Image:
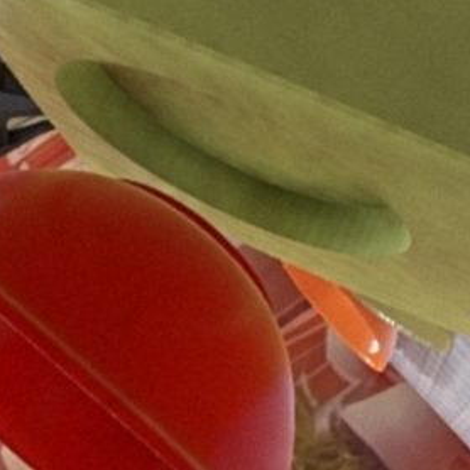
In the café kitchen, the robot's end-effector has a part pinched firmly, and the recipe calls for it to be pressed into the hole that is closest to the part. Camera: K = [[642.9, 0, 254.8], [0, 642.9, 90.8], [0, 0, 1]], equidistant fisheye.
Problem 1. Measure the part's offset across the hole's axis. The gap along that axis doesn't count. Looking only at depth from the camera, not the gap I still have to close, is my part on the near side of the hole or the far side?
It's on the far side.
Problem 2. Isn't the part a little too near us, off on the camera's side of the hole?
No
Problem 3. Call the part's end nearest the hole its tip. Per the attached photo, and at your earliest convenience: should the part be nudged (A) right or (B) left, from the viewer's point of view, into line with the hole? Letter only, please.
A
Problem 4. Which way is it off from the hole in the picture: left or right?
Left
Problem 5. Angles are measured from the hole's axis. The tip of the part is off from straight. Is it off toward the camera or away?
away
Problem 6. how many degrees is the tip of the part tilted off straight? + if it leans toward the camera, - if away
-24.5°
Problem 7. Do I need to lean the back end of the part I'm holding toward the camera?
No.
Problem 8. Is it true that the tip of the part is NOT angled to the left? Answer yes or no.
yes
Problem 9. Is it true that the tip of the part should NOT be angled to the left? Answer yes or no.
no
